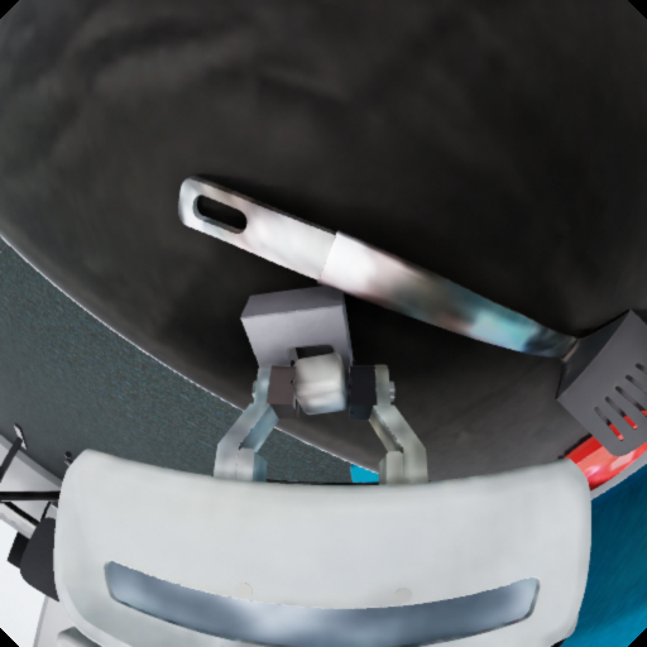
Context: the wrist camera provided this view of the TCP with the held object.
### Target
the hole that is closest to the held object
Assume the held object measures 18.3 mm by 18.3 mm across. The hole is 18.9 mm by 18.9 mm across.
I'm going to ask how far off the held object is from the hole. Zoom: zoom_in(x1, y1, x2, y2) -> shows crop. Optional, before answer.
zoom_in(250, 290, 380, 420)
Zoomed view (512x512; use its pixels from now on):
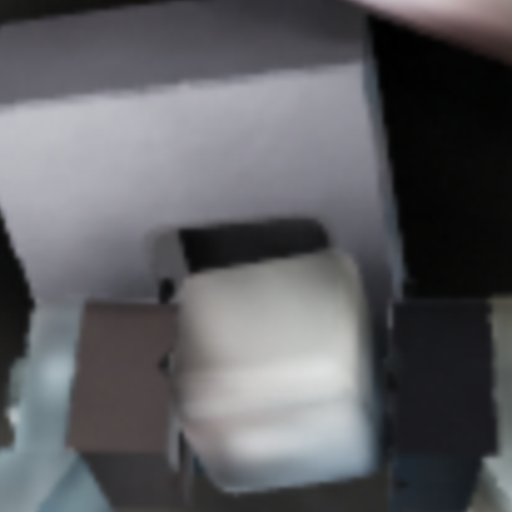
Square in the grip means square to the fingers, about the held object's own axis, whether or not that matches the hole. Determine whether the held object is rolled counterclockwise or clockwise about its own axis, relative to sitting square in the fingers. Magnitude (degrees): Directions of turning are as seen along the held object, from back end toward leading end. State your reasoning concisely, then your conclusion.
Across its leading end, its midline runs from (205, 318) to (368, 291)
Square in the fingers, that would run from (201, 305) to (370, 305)
So it's rolled about 14° counterclockwise
Answer: 14° counterclockwise
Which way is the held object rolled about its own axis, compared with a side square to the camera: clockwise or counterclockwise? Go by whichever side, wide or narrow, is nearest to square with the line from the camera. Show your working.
Across its leading end, its midline runs from (205, 318) to (368, 291)
Square to the camera, that would run from (201, 301) to (370, 309)
So it's rolled about 18° counterclockwise
Answer: counterclockwise
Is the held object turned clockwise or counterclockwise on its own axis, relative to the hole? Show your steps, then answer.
Across its leading end, its midline runs from (205, 318) to (368, 291)
Matched to the hole, that would run from (203, 312) to (370, 298)
So it's rolled about 6° counterclockwise
Answer: counterclockwise
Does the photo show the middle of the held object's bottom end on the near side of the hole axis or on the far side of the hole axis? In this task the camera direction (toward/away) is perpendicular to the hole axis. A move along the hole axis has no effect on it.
near side
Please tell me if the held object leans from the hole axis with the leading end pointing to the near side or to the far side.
near side
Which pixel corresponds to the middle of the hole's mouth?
(250, 289)
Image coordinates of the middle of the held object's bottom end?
(285, 305)
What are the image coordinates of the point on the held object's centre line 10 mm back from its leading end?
(282, 380)
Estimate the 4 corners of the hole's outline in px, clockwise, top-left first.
(146, 232), (324, 214), (348, 342), (185, 355)
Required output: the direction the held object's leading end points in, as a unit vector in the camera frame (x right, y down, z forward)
[0.03, -0.64, 0.77]
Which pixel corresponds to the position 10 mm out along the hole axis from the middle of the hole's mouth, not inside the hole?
(244, 356)
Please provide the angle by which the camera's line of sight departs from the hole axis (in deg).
44
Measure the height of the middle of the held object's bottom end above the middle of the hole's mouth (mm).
4.3
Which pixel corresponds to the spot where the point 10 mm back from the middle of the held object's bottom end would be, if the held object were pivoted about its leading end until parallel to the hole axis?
(281, 375)
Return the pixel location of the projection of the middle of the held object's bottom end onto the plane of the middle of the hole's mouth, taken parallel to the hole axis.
(287, 278)
